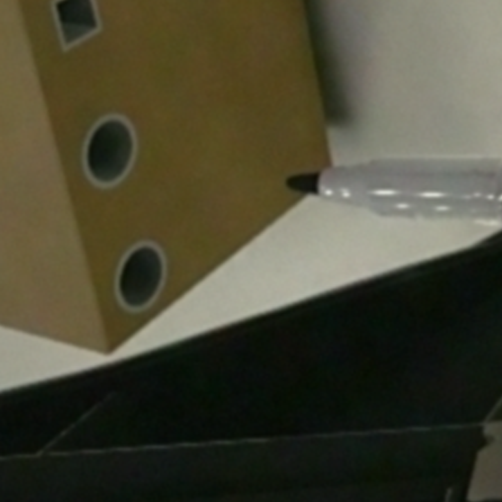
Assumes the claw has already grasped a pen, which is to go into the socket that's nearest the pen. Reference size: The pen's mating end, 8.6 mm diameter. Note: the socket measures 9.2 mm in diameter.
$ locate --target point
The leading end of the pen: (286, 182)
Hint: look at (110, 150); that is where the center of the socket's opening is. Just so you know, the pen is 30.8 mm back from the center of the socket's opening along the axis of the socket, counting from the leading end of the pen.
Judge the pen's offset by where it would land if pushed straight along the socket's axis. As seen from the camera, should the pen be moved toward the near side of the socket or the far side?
near

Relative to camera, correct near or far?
Near

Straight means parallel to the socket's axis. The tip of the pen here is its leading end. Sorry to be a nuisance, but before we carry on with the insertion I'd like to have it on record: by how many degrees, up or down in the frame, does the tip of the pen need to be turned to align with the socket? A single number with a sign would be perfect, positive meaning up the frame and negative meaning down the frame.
+7°

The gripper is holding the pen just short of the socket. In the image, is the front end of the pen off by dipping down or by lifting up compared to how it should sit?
down

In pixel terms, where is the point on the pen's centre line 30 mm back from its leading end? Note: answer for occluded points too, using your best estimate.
(473, 189)

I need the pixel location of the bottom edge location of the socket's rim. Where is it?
(103, 182)

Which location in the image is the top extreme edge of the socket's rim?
(117, 119)

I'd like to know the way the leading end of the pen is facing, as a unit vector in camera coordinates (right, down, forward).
[-0.88, 0.02, 0.47]

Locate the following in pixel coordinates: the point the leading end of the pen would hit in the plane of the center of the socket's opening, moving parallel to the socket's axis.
(120, 151)

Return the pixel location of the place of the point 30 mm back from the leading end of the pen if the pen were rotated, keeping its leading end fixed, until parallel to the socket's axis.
(470, 217)
